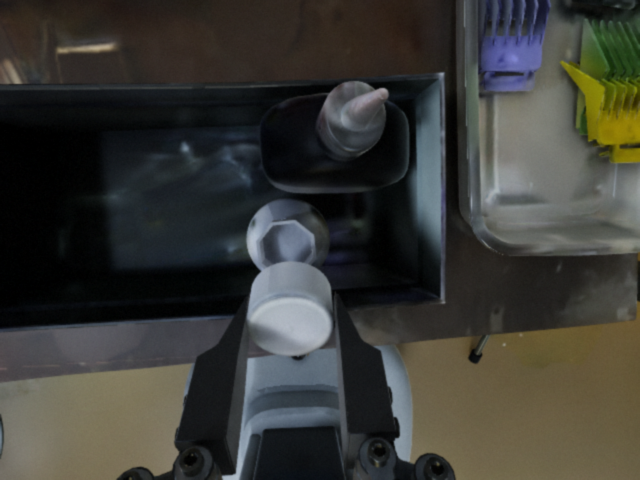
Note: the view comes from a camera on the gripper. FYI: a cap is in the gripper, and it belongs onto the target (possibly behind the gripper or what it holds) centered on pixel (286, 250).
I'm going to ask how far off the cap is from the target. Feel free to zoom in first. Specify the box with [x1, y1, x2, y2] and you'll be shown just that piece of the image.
[200, 190, 390, 380]
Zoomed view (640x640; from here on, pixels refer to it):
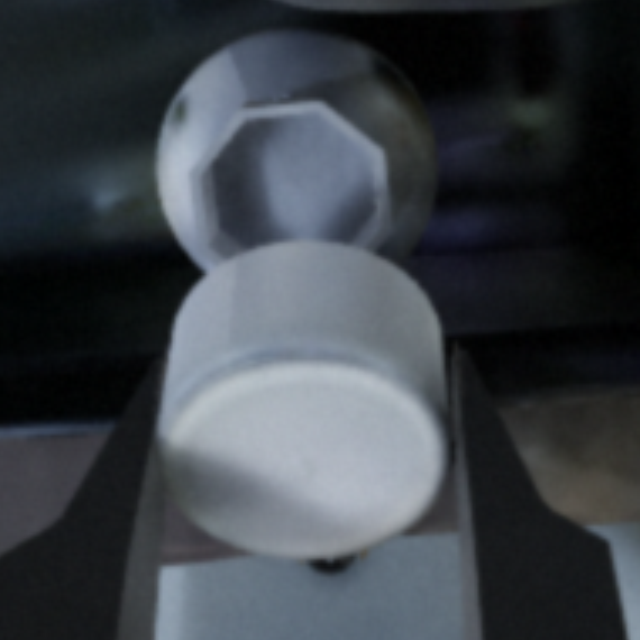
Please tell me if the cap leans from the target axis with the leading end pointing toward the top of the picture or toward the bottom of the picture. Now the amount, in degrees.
28° up
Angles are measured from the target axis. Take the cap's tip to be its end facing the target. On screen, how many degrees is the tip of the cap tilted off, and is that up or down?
28°, up
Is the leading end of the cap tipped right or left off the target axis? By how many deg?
1° left
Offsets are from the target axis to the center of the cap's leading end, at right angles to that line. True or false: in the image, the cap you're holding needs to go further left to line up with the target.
True
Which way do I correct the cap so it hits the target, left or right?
left
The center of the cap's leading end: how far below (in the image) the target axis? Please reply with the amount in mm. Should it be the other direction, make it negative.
15
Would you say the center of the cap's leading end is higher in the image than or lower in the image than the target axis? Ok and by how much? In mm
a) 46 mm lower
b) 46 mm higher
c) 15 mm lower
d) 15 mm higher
c
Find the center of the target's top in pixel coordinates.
(292, 203)
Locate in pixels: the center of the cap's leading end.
(309, 347)
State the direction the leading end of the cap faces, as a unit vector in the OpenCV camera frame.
[-0.06, -0.56, 0.82]
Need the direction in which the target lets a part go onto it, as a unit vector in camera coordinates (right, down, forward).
[-0.06, -0.12, 0.99]
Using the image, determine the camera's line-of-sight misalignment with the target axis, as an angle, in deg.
8
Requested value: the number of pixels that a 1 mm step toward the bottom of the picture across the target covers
7.6
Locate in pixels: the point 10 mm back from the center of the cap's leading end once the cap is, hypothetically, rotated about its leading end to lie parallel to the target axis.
(308, 369)
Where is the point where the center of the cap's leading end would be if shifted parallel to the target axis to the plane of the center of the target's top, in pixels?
(311, 312)
